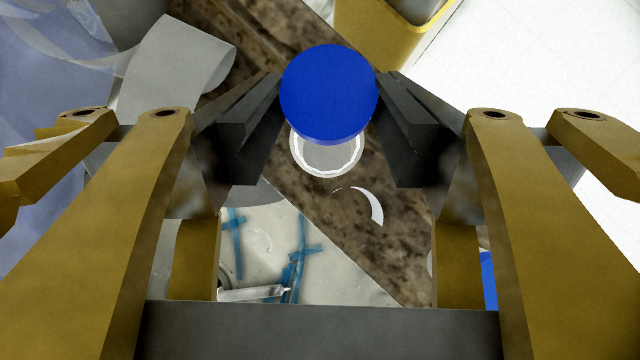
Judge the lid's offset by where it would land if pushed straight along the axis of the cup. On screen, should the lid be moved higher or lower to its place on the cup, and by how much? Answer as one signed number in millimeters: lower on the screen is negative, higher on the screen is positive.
-16 mm
